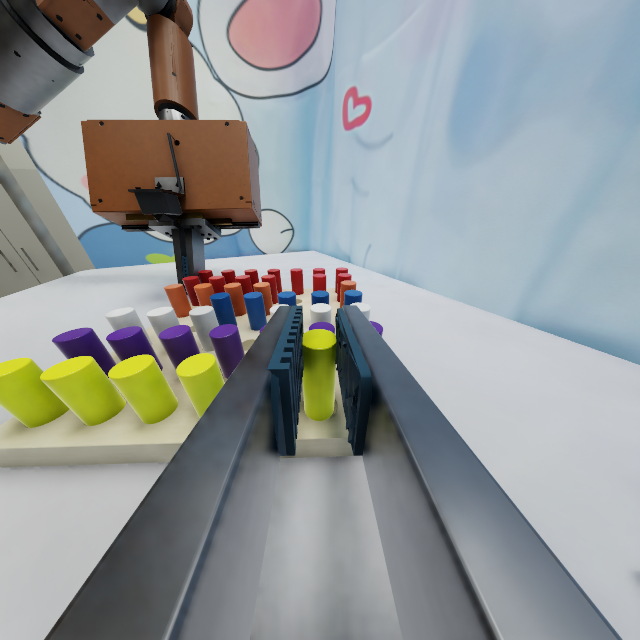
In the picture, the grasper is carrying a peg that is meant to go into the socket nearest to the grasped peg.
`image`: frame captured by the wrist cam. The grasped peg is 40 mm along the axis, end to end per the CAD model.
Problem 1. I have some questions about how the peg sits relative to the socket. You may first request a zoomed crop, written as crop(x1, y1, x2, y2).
crop(260, 310, 390, 440)
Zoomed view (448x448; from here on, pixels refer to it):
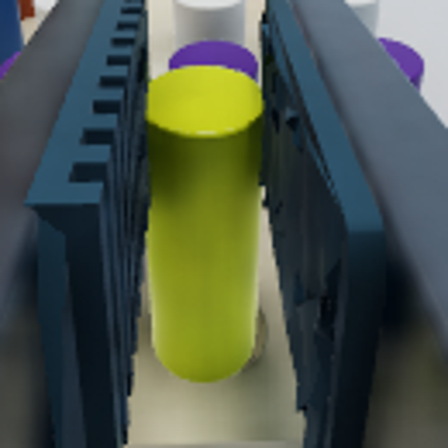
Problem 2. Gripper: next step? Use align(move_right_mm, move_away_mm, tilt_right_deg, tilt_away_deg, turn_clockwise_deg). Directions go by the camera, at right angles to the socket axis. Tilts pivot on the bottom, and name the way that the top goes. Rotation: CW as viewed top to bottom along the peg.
align(1.9, 1.8, -1, -1, 0)
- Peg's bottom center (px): (204, 337)
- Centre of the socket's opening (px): (217, 328)
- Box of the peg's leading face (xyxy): [153, 295, 255, 385]
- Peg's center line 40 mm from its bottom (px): (202, 97)
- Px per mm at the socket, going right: 7.0
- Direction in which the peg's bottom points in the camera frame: [0.00, 0.89, 0.46]
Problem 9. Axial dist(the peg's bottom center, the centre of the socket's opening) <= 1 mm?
Yes
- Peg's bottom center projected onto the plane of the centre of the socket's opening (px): (204, 339)
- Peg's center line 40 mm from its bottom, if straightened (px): (198, 102)
